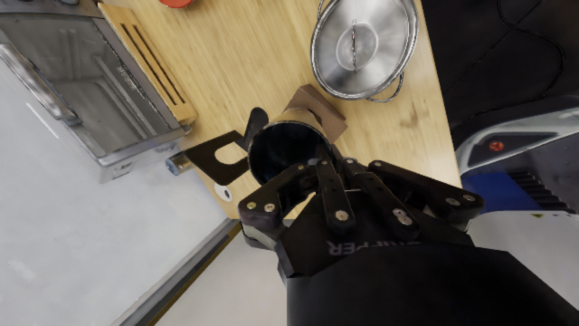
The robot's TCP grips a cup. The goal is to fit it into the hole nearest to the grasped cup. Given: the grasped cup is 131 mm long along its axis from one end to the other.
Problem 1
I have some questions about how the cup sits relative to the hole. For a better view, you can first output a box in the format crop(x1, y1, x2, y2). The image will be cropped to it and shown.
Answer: crop(240, 70, 360, 190)
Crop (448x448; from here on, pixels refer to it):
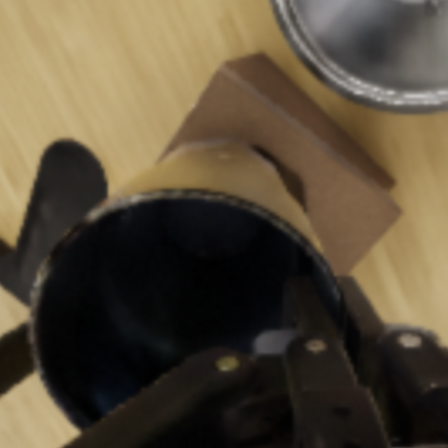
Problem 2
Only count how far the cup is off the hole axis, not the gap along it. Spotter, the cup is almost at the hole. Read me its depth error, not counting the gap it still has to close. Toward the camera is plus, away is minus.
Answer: +7.4 mm
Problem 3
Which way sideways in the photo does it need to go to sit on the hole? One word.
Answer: right
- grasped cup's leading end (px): [217, 200]
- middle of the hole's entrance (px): [239, 217]
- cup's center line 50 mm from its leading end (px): [209, 239]
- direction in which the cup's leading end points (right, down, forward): [0.10, -0.48, 0.87]
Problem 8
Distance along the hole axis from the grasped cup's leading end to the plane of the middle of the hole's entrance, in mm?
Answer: Hard to tell at this size: probably 0 to 17 mm. A closer look would settle it.
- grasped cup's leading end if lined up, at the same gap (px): [239, 220]
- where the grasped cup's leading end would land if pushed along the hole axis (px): [217, 198]
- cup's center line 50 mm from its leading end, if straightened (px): [210, 240]
